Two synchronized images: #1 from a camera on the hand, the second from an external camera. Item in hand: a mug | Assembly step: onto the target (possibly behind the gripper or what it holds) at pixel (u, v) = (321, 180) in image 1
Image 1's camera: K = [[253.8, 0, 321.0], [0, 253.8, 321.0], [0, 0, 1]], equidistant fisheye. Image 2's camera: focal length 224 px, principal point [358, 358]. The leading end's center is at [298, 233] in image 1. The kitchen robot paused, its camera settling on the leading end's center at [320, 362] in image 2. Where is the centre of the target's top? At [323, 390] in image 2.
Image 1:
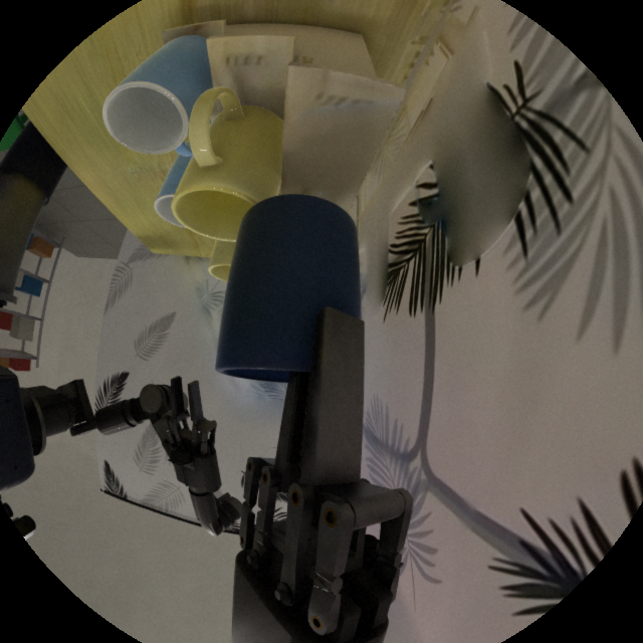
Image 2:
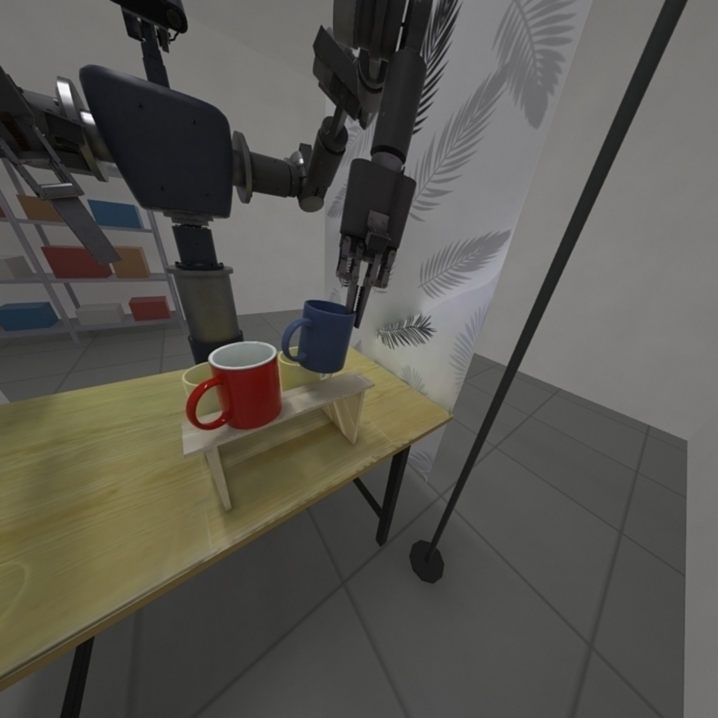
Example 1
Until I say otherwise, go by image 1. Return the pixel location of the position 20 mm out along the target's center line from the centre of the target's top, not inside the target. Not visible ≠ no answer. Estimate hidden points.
[318, 200]
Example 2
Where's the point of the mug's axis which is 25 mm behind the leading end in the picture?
[295, 264]
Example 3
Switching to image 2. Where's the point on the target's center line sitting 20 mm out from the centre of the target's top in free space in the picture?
[323, 380]
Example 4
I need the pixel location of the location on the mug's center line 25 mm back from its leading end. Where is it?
[323, 349]
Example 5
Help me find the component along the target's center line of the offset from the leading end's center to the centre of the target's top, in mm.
51
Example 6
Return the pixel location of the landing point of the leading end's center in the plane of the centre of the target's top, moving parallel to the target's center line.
[320, 387]
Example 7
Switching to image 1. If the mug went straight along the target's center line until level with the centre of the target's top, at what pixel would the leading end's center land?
[308, 178]
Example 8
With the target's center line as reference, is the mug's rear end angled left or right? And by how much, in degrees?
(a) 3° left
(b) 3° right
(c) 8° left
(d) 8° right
b
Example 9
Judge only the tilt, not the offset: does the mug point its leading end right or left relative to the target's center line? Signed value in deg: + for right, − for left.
-3
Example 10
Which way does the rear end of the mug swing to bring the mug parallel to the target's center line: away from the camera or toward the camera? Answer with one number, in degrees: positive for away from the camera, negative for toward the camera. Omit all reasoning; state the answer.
+9
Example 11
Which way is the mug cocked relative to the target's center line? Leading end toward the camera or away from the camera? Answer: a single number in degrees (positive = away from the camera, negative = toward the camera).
+9
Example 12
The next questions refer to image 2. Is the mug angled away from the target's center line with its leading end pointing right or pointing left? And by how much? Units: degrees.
9° left
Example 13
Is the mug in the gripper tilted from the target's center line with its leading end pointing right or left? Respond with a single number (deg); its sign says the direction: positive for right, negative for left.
-9
